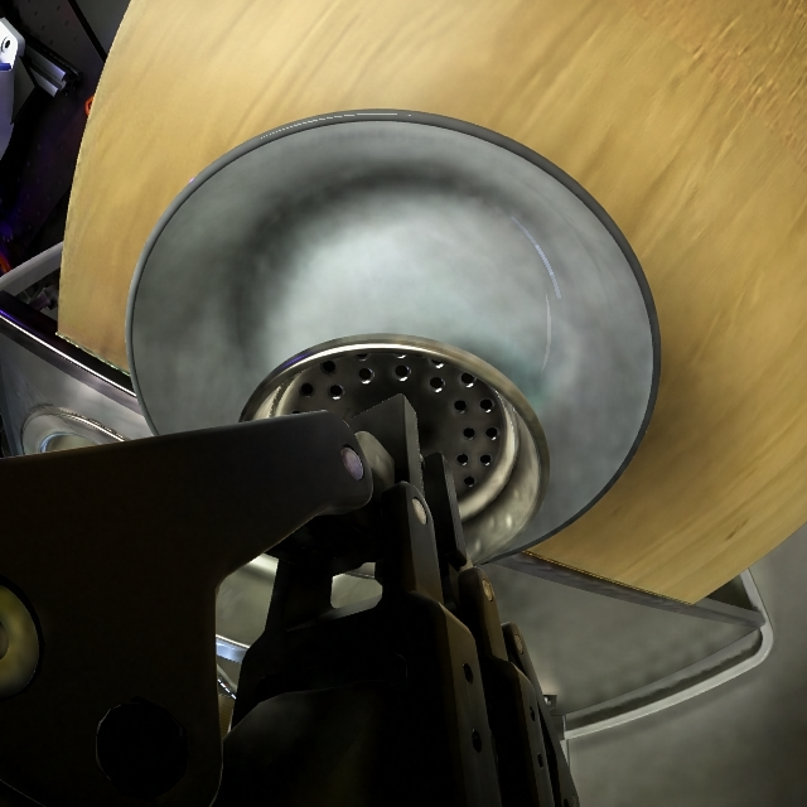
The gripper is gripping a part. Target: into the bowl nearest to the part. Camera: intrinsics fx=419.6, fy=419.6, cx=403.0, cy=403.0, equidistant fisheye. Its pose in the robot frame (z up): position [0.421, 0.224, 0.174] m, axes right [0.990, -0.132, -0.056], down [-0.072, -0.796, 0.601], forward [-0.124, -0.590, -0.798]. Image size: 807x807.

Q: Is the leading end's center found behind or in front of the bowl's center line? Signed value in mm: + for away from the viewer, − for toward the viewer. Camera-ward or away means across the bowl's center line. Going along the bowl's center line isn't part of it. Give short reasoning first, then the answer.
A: Leading end at (393, 437), bowl at (379, 428)
Gap along the axis ≈ 5.1 mm
Pushed straight in, it lands at (394, 426)
Its miss has a component of 4.0 px toward the viewer
Scale that way ≈ 2.49 px/mm
Offset = 4.0 / 2.49 = 1.6 mm
Final answer: -1.6
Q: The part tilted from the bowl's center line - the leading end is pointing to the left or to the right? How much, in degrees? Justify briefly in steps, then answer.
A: Leading end at (393, 437)
10 mm back along its center line: (391, 458)
If it were straight, that would be at (390, 460)
The difference has a component of 0.3 px to the right
At about 3.62 px/mm, that's 0.3 / 3.62 = 0.1 mm
Its rear end leans asin(0.1 / 10) = 1° that way, so its leading end points to the left
Final answer: 1 degree left
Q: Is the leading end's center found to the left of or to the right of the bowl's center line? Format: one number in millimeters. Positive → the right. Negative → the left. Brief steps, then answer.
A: Leading end at (393, 437), bowl at (379, 428)
Gap along the axis ≈ 5.1 mm
Pushed straight in, it lands at (394, 426)
Its miss has a component of 14.4 px to the right
Scale that way ≈ 3.28 px/mm
Offset = 14.4 / 3.28 = 4.4 mm
Final answer: 4.4
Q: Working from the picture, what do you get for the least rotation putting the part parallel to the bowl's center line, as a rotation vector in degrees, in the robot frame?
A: [5, -2, 0]
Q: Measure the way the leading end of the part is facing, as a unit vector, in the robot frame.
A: [-0.03, -0.09, -1.00]
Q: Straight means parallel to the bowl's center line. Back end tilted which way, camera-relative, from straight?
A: Toward the camera.
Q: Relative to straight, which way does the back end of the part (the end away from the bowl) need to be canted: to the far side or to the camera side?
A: Far side
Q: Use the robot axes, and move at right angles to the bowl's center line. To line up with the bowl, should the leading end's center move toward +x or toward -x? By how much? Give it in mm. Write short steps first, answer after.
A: Move to the right ≈ -4.4 mm, along [0.97, -0.25, 0.00]
Move away from the viewer ≈ 1.6 mm, along [-0.25, -0.97, 0.00]
x: -4.4 × 0.97 + 1.6 × -0.25 = -4.7 mm
Final answer: 4.7 mm -x
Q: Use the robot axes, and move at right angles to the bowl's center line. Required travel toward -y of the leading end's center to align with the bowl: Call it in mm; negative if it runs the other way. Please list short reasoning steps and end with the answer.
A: Move to the right ≈ -4.4 mm, along [0.97, -0.25, 0.00]
Move away from the viewer ≈ 1.6 mm, along [-0.25, -0.97, 0.00]
y: -4.4 × -0.25 + 1.6 × -0.97 = -0.5 mm
Final answer: 0.5
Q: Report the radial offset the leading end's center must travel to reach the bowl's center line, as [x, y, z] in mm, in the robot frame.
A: [-4.7, -0.4, 0.0]
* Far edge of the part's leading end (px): (382, 512)
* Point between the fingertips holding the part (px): (394, 447)
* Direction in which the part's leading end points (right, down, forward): [0.04, -0.53, 0.85]
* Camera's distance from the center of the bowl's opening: 12.9 cm
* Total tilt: 5 degrees
